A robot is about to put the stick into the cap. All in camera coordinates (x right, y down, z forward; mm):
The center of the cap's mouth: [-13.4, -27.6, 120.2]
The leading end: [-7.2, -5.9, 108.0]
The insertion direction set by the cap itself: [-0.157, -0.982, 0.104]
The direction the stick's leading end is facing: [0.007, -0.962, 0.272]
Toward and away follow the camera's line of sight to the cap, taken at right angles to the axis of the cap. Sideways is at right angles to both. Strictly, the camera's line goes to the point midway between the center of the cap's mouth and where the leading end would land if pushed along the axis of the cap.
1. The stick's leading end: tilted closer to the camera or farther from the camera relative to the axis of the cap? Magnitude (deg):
Farther, 9°
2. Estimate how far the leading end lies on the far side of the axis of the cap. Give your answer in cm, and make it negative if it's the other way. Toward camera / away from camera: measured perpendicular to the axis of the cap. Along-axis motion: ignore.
-1.00
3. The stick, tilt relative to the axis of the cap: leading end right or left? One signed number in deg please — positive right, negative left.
+10
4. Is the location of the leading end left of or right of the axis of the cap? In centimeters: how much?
Right, 0.21 cm
